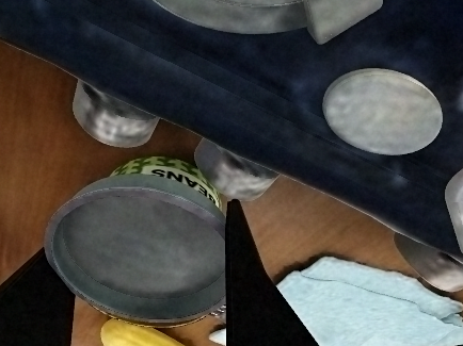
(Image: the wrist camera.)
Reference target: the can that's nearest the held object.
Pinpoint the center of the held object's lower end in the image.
(143, 245)

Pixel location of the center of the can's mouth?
(141, 288)

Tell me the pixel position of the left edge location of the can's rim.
(72, 273)

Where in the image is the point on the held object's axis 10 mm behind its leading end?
(138, 267)

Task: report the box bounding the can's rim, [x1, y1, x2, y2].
[72, 237, 217, 326]

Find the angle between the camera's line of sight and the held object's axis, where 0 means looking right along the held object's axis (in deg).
46.8°

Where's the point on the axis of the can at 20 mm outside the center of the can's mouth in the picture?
(133, 331)

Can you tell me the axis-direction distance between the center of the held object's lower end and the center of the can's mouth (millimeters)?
2.8 mm

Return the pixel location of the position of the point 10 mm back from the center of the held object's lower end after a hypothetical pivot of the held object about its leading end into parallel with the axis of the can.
(138, 267)

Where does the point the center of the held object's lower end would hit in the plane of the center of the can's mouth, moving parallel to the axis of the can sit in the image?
(144, 239)

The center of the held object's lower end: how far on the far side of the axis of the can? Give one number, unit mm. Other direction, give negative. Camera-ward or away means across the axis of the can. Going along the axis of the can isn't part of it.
-29.2

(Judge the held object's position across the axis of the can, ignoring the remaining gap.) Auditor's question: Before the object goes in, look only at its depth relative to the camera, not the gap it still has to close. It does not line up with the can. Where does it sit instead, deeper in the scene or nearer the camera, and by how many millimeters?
Nearer the camera, 29.2 mm

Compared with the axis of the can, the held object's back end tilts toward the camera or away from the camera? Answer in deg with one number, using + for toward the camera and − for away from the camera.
0.3
